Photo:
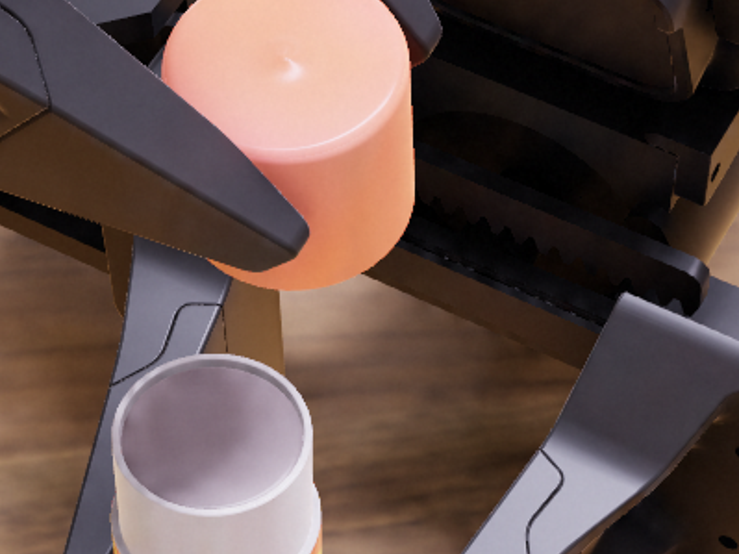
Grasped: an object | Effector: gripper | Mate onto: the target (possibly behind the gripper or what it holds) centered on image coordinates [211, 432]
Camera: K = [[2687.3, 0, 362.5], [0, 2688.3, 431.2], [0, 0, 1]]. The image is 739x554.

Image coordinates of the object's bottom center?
x=296, y=192

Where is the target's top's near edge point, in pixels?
x=213, y=516

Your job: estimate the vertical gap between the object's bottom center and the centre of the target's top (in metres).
0.0303

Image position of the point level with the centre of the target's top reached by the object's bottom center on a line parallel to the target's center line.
x=298, y=353

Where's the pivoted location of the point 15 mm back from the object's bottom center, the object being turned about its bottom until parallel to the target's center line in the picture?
x=296, y=103

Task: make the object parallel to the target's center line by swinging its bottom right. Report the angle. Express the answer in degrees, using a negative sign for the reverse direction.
-3

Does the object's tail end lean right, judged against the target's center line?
no

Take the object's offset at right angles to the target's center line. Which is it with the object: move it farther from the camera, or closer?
Move it closer to the camera, 11.8 mm.

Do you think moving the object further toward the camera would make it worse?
No

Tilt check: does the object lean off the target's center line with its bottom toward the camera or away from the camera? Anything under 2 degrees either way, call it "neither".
away

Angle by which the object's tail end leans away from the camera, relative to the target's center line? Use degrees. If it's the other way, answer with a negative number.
-6

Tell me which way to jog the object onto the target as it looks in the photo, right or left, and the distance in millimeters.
Left, 11.0 millimeters

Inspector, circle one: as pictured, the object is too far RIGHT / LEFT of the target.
Right
